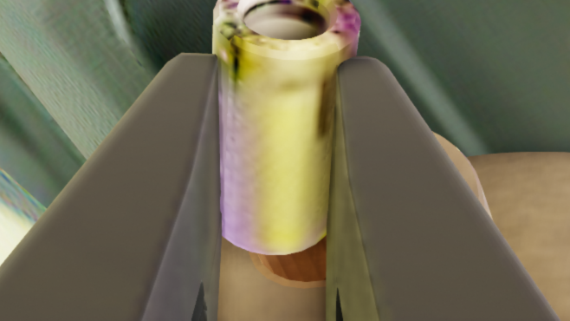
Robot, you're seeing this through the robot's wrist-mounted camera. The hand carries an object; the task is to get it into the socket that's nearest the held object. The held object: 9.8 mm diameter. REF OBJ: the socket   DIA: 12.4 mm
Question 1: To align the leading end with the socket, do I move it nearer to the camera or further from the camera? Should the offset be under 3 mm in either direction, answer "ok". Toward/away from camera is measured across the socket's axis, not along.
ok
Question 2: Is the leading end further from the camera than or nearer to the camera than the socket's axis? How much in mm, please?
nearer, 0.5 mm
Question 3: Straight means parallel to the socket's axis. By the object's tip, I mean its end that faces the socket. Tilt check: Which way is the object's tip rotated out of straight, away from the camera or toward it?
The tip is rotated 10° away from the camera.
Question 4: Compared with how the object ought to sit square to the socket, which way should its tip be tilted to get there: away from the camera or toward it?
Toward it
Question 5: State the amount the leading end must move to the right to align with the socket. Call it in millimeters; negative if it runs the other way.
3.6
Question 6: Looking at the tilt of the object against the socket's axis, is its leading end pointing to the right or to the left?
left
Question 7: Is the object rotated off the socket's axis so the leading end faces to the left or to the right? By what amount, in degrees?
left, 22°
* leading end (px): [271, 210]
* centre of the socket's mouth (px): [326, 221]
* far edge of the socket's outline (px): [304, 177]
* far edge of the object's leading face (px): [255, 168]
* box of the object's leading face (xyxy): [208, 167, 334, 258]
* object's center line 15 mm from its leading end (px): [283, 56]
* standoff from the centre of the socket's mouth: 4.0 mm
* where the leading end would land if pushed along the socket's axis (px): [288, 245]
